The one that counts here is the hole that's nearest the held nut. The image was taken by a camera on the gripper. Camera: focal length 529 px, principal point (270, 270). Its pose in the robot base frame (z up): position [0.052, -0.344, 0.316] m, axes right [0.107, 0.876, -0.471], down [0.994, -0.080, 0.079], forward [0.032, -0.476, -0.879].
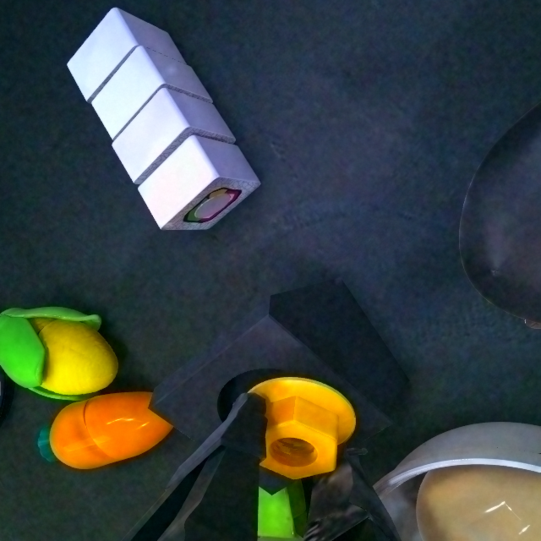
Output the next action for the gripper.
Tilt the held nut's tail end 5 degrees right and 6 degrees closer to the camera, pivoting on its leading end. Shift the held nut 9 mm left and 15 mm farther from the camera. Then guide it straight in.
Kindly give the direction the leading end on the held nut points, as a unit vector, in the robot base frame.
[-0.55, -0.21, -0.81]
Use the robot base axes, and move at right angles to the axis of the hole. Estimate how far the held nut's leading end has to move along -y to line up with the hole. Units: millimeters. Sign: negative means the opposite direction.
13
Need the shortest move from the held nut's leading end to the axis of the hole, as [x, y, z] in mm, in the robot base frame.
[11.6, -12.8, -1.6]
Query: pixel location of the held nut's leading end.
(297, 416)
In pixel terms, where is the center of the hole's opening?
(269, 409)
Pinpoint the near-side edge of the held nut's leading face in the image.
(299, 377)
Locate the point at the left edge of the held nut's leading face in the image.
(240, 409)
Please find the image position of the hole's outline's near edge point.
(270, 368)
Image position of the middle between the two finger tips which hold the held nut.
(289, 425)
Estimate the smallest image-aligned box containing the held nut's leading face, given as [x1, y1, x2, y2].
[240, 377, 355, 451]
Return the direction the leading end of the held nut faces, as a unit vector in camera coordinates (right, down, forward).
[0.13, -0.59, 0.79]
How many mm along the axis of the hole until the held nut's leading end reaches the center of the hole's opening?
17 mm
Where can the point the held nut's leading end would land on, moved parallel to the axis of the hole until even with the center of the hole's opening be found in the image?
(297, 377)
